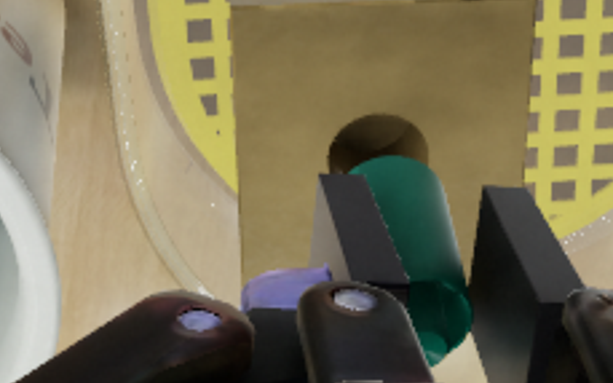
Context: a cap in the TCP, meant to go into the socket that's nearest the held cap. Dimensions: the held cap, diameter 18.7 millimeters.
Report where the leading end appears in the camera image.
(389, 202)
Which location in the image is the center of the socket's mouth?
(378, 159)
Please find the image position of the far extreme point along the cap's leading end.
(400, 246)
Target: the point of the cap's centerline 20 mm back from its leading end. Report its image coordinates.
(406, 277)
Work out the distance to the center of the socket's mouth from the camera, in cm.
22.0 cm
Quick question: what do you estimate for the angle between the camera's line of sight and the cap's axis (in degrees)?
35
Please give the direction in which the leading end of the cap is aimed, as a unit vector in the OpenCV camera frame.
[0.02, -0.46, 0.89]
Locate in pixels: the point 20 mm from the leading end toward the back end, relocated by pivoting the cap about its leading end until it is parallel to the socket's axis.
(406, 270)
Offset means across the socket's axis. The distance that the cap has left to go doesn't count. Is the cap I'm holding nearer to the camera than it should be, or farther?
It's nearer than it should be.
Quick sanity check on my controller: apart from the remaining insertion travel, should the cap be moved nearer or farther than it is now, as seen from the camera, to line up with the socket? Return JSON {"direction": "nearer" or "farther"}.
{"direction": "farther"}
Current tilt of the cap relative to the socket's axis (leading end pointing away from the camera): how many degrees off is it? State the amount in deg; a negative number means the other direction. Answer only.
-4
